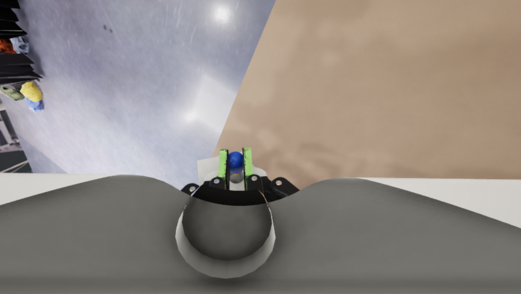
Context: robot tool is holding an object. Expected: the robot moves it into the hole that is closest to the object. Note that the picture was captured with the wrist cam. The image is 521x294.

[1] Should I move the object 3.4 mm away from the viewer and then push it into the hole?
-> Not yet. That move goes the wrong way. Move the object 3.4 mm toward the viewer. Then guide it straight in.
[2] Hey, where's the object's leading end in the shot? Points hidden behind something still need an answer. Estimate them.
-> (236, 171)
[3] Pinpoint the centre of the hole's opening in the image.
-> (236, 174)
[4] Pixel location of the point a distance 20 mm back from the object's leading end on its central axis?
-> (235, 165)
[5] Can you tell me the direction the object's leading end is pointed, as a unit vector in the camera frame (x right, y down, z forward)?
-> [-0.01, 0.54, 0.84]
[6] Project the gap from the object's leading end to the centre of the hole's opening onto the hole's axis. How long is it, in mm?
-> Hard to tell from this far: about 0 to 12 mm. A closer look would settle it.
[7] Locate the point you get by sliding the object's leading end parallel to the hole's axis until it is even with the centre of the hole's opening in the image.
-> (236, 172)
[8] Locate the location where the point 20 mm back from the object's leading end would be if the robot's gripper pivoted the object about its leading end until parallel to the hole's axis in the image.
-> (236, 165)
